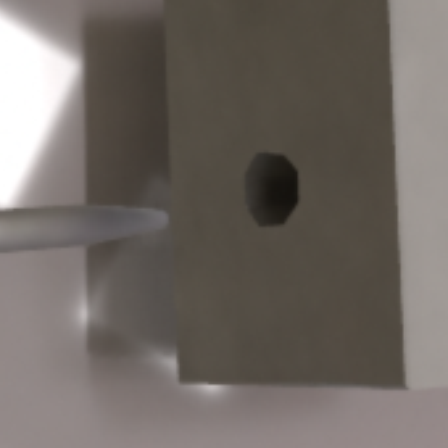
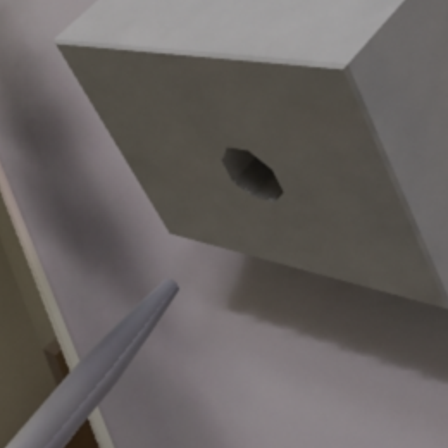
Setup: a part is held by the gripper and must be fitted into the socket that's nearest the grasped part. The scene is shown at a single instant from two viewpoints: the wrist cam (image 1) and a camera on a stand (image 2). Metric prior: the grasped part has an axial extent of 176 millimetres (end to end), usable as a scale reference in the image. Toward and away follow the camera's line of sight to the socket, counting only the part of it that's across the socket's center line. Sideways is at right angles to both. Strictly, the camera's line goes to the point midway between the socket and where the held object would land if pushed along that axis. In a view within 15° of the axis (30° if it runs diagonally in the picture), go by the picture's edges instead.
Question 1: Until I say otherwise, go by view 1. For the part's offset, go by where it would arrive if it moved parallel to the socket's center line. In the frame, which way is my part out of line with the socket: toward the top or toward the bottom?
bottom
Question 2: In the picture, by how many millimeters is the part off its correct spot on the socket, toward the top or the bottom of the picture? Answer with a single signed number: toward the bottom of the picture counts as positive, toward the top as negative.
+5 mm
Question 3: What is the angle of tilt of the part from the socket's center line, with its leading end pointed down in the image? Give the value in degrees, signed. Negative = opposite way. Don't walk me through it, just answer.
-3
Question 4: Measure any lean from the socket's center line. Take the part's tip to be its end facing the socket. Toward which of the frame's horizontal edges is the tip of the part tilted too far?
Toward the top edge
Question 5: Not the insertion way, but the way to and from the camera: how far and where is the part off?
2 mm too close to the camera
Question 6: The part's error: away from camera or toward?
Toward the camera.
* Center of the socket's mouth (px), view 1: (269, 188)
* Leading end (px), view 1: (163, 218)
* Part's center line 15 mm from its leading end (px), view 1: (89, 224)
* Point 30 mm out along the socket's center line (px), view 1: (130, 186)
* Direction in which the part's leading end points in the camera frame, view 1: [0.77, -0.05, 0.63]
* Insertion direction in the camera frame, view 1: [0.79, 0.00, 0.62]
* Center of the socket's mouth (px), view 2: (252, 176)
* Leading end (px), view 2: (173, 283)
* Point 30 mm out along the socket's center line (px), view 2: (136, 306)
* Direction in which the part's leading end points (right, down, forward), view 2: [0.56, -0.64, 0.53]
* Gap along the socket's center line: 2.5 cm
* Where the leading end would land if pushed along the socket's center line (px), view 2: (269, 173)
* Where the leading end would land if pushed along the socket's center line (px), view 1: (278, 219)
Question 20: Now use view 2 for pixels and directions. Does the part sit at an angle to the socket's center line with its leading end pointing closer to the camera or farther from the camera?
Farther
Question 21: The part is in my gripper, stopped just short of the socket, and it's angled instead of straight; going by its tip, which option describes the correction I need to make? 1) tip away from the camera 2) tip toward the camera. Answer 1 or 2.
2
